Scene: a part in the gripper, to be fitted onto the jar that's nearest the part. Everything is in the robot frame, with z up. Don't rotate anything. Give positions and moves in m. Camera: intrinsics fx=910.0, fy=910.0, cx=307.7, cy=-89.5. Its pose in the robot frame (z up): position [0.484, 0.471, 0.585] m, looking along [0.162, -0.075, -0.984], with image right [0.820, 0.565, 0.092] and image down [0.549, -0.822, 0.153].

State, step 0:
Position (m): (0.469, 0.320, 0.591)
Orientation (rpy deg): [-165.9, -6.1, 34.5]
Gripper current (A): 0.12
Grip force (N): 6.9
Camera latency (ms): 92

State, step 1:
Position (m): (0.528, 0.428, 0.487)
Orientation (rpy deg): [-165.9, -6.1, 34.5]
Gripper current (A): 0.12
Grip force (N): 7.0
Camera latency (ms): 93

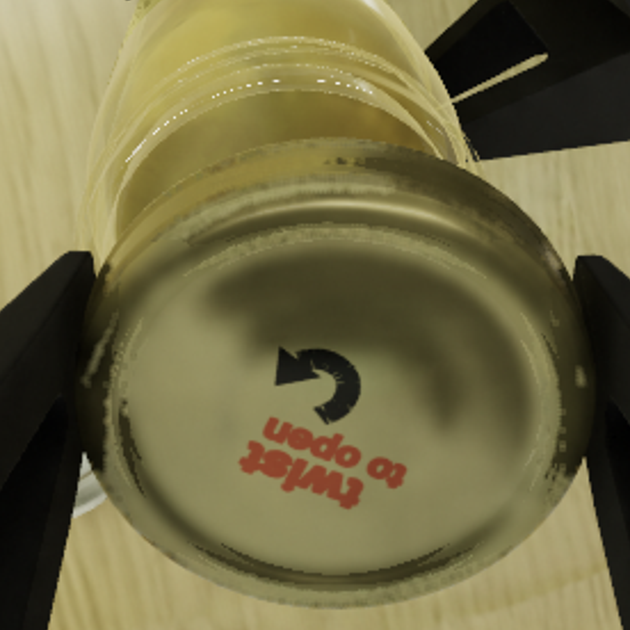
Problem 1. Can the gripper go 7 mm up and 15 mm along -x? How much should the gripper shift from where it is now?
(-0.015, 0.000, 0.007)
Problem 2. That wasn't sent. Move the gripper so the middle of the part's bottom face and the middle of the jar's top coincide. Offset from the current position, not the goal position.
(-0.007, 0.003, -0.007)
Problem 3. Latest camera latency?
93 ms
